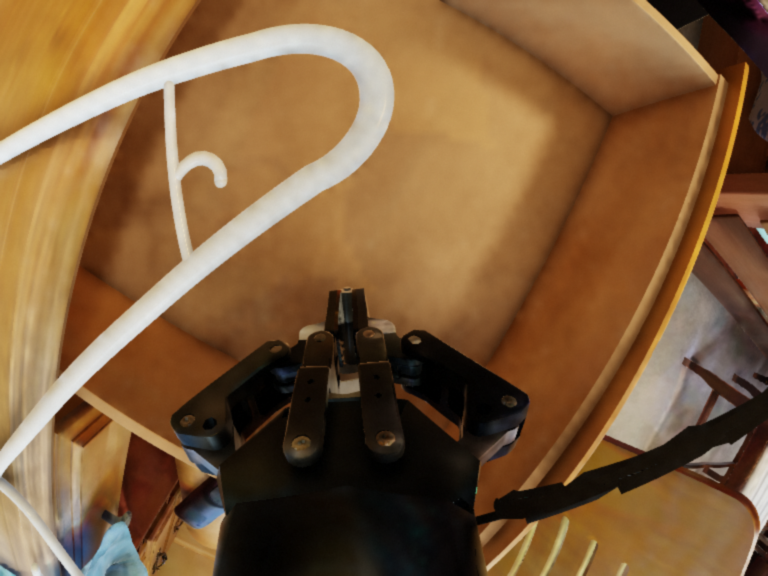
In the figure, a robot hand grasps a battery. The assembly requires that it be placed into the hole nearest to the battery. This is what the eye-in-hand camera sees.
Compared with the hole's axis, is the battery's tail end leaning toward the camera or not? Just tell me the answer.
yes

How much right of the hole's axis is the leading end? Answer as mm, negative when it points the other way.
3

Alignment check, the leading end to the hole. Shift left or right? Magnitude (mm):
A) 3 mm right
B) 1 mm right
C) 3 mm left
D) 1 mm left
C

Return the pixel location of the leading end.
x=353, y=361

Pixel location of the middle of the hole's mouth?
x=349, y=368

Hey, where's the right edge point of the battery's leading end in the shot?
x=362, y=361

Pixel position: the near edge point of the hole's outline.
x=349, y=373

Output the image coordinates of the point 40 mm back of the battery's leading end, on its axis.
x=347, y=294

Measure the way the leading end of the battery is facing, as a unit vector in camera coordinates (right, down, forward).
[0.05, 0.96, 0.29]

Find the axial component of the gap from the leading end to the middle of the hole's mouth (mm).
3 mm

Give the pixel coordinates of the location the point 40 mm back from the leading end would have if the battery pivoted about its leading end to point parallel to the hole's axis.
x=347, y=292

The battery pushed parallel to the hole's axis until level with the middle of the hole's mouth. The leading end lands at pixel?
x=353, y=366
